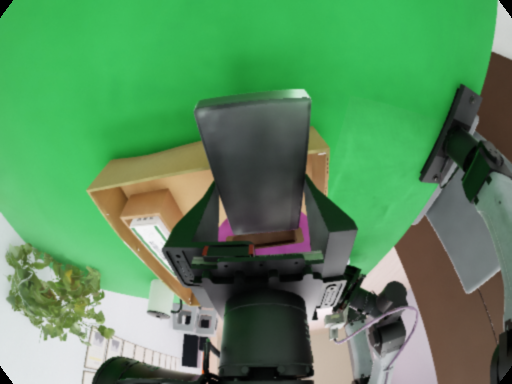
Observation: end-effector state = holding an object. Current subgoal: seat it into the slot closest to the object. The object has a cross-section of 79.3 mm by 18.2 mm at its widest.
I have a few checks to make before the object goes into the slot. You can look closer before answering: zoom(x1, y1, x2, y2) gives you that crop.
zoom(100, 0, 380, 280)
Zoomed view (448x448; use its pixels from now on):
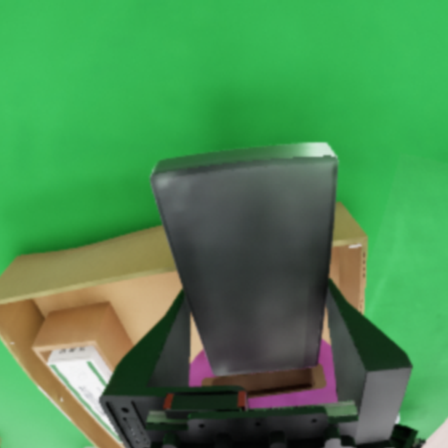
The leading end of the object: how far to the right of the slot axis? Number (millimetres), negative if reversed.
5
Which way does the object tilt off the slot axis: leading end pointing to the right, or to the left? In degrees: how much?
left, 2°
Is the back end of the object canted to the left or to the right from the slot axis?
right
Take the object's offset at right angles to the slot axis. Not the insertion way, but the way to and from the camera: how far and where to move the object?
5 mm closer to the camera
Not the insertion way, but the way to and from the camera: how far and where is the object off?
5 mm too far from the camera
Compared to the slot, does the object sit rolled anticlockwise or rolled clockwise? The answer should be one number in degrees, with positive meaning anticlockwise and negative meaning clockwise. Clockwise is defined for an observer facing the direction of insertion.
-1
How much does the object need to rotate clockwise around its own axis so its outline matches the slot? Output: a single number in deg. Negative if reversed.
-1
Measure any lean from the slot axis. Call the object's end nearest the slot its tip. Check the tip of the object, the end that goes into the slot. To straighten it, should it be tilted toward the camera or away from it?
Toward the camera
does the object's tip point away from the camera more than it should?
yes
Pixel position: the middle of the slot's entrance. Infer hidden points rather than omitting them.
(262, 383)
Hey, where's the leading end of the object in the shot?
(264, 363)
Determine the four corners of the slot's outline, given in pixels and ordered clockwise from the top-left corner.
(211, 379), (311, 366), (315, 386), (211, 400)
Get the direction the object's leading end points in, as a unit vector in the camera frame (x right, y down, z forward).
[0.09, 0.65, 0.75]
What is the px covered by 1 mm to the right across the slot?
1.3
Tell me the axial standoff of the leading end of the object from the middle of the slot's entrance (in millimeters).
18 mm
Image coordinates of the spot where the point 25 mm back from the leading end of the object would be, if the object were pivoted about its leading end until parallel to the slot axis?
(260, 341)
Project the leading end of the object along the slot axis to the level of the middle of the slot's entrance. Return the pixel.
(267, 377)
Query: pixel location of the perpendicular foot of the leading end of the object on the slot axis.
(259, 369)
